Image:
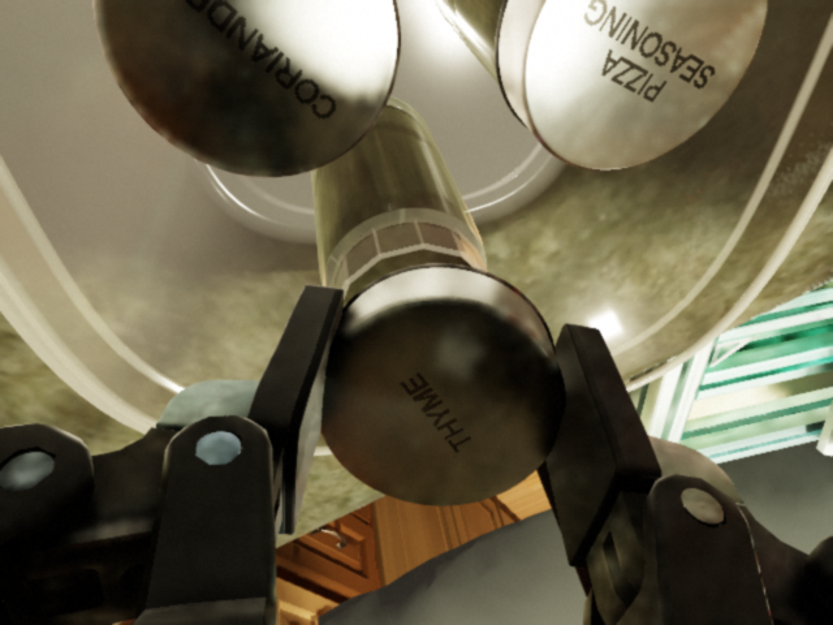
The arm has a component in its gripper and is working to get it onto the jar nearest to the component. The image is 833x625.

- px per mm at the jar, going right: 4.3
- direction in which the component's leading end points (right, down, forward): [0.05, -0.42, 0.91]
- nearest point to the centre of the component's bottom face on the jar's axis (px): [435, 385]
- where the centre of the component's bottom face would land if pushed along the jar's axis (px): [418, 297]
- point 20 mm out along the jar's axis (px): [432, 376]
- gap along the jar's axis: 22.5 mm

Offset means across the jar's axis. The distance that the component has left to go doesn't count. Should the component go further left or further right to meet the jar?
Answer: left

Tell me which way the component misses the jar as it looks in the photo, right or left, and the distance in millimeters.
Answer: Right, 1.7 millimeters
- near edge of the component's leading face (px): [416, 263]

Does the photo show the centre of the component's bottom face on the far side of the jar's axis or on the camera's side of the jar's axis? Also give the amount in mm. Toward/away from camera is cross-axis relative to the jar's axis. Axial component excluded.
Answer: 4.2 mm to the camera's side

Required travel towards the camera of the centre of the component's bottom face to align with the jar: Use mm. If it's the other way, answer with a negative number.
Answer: -4.2
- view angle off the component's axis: 30.9 degrees
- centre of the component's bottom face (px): [439, 370]

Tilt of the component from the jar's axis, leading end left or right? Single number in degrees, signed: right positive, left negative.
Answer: 9.2

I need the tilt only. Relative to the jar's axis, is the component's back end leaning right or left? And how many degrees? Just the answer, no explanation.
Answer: 9.2 degrees left

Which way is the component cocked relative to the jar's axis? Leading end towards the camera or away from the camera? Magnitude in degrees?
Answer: 19.4 degrees away

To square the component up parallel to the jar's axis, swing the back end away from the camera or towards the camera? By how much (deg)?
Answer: 19.4 degrees away
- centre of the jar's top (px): [414, 312]
